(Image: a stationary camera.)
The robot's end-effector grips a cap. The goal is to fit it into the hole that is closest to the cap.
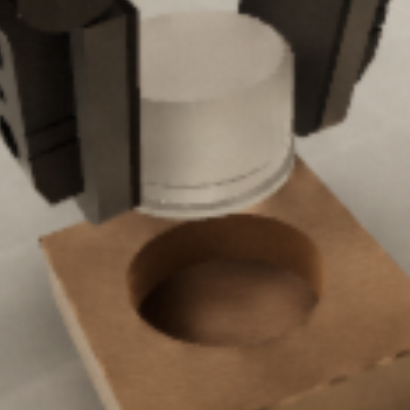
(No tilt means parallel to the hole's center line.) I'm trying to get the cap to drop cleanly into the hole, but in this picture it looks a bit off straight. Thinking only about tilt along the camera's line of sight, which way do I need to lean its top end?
Away from the camera

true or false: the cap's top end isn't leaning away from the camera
true

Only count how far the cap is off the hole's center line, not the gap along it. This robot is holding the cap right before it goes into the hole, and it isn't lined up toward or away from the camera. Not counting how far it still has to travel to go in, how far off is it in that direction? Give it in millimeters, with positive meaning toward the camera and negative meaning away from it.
-3 mm

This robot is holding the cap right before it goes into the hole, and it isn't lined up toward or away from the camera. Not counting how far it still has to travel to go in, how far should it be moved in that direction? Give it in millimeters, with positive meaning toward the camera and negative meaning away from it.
+3 mm

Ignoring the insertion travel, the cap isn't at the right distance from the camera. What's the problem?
It's too far from the camera.

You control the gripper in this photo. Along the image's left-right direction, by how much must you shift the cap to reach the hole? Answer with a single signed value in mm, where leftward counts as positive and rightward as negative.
-4 mm

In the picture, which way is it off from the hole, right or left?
left

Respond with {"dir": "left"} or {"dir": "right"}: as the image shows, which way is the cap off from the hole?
{"dir": "left"}
